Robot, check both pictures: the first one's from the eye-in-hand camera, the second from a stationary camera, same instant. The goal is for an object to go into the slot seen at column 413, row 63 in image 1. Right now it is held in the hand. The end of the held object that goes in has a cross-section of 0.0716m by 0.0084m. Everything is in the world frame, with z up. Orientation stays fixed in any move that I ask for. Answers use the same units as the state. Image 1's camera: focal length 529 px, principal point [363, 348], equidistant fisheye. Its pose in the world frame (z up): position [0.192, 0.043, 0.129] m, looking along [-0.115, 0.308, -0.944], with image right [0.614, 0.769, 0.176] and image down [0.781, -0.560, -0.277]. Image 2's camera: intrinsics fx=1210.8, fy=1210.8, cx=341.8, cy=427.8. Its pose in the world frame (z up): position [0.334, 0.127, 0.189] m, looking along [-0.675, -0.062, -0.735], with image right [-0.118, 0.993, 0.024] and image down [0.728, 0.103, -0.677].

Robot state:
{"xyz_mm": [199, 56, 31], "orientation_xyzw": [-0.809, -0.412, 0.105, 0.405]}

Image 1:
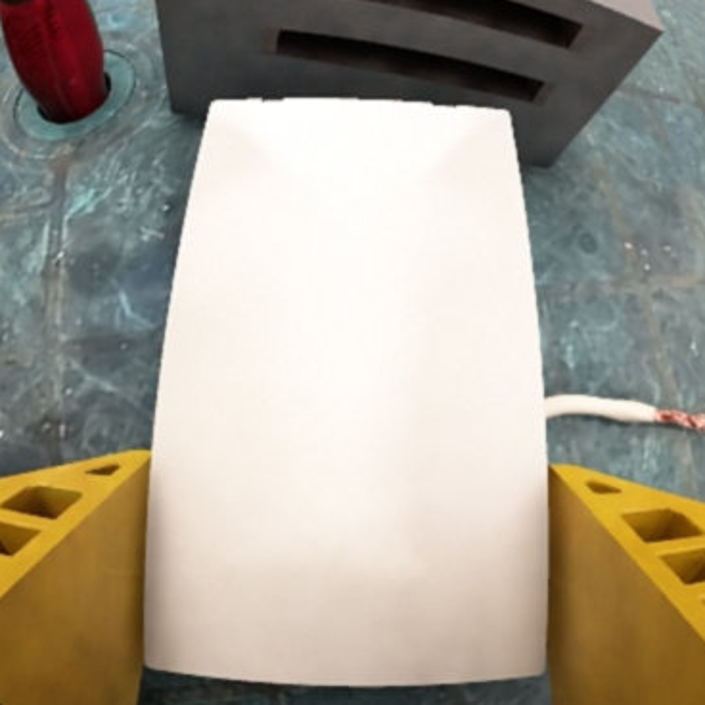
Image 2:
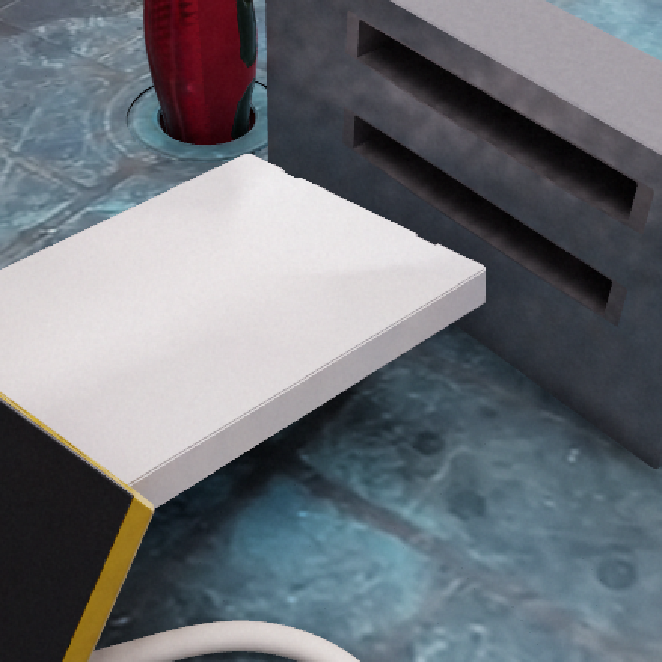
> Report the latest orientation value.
[-0.809, -0.412, 0.105, 0.405]
